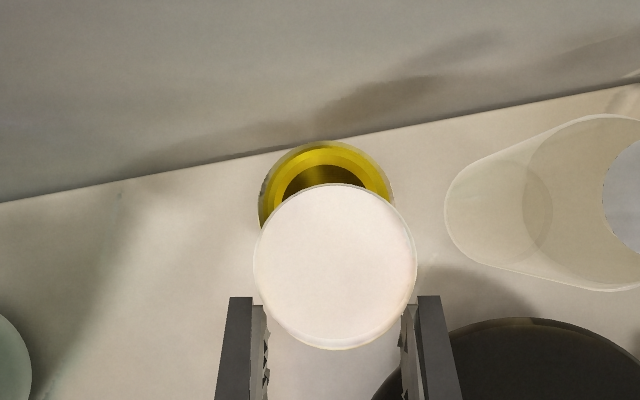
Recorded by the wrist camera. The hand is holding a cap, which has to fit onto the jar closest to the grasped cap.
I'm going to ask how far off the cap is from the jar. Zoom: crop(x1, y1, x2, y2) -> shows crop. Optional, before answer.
crop(140, 30, 510, 400)
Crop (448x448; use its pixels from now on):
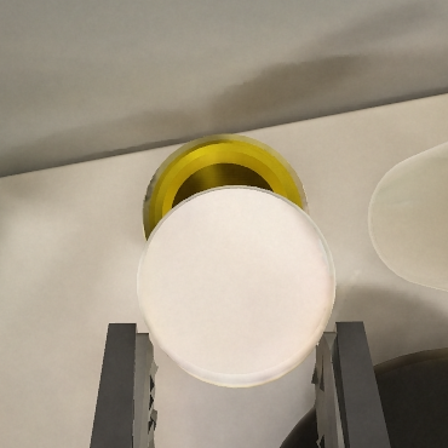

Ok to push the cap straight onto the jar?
No. Swing the cap's top 3 degrees right and 14 degrees down in the image, pivoting on its leading end. Move the cap 2.0 mm left and 13.7 mm up in the image. Then slide it straight on.
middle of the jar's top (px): [226, 214]
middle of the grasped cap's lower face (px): [237, 293]
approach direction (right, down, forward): [0.00, 0.04, 1.00]
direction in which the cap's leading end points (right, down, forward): [0.05, 0.27, 0.96]

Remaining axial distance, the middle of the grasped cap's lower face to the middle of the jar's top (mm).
Can't tell exactly from nearly end-on: probably 0 to 12 mm. A side view would settle it.
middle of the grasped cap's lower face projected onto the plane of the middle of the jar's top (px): [237, 290]
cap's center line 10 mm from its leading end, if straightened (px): [239, 298]
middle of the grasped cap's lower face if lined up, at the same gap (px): [226, 213]
